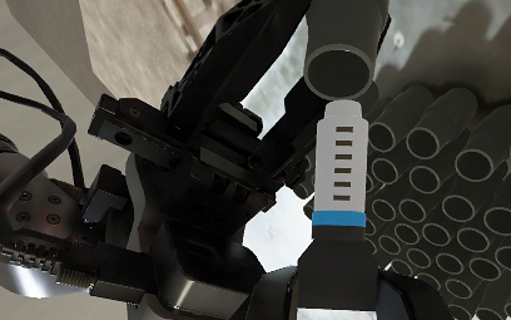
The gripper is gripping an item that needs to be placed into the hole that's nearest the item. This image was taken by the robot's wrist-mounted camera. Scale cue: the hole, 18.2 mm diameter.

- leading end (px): [343, 106]
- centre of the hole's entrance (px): [337, 77]
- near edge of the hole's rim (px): [340, 50]
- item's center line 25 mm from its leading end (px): [339, 195]
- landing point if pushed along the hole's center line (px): [347, 76]
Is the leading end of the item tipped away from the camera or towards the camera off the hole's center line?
towards
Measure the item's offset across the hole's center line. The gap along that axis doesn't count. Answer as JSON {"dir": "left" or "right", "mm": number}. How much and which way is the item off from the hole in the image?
{"dir": "right", "mm": 2.7}
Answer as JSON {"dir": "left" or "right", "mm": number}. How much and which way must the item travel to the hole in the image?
{"dir": "left", "mm": 2.7}
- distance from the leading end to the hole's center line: 2.7 mm
